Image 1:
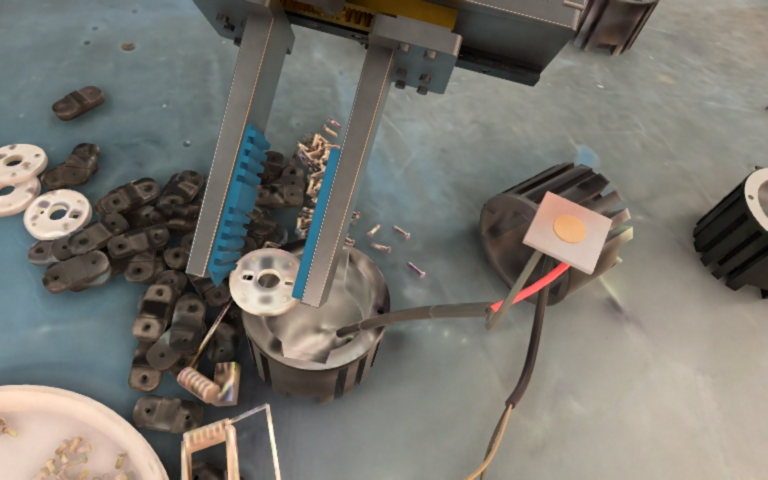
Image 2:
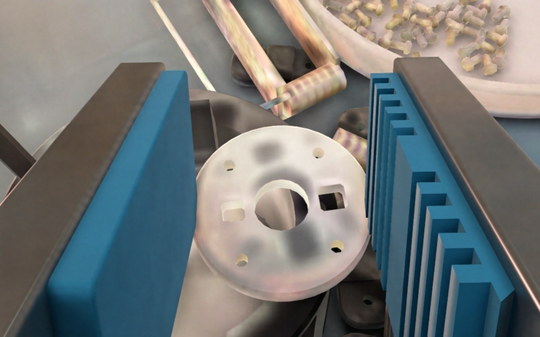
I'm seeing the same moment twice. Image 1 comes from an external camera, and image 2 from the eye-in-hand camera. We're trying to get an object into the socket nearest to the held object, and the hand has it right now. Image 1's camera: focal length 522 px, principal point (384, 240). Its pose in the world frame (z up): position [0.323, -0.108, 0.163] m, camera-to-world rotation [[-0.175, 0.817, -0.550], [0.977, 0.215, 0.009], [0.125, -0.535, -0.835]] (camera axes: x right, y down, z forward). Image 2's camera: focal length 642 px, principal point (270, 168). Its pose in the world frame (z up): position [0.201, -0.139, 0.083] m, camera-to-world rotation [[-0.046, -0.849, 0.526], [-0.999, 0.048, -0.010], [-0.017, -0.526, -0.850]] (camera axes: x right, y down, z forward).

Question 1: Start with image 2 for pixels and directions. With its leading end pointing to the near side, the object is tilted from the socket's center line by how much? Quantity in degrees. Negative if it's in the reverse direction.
-5.0
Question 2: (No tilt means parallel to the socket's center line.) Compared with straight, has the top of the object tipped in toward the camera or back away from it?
It has tipped 5.0 degrees in toward the camera.
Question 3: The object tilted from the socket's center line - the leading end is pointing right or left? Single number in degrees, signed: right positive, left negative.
1.6
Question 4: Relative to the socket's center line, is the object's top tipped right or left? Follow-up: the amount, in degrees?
left, 1.6 degrees
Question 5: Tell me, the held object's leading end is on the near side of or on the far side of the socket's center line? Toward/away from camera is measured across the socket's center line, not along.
near side
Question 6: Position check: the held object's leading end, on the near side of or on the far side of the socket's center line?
near side
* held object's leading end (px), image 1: (269, 282)
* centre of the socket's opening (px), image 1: (317, 299)
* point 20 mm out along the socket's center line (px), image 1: (318, 270)
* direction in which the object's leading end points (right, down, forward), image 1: [-0.16, 0.60, 0.78]
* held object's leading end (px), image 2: (281, 212)
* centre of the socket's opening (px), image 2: (165, 222)
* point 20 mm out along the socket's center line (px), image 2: (139, 145)
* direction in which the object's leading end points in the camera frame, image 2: [0.03, 0.45, 0.89]
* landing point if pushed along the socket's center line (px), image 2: (281, 221)
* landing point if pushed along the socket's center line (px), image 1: (269, 286)
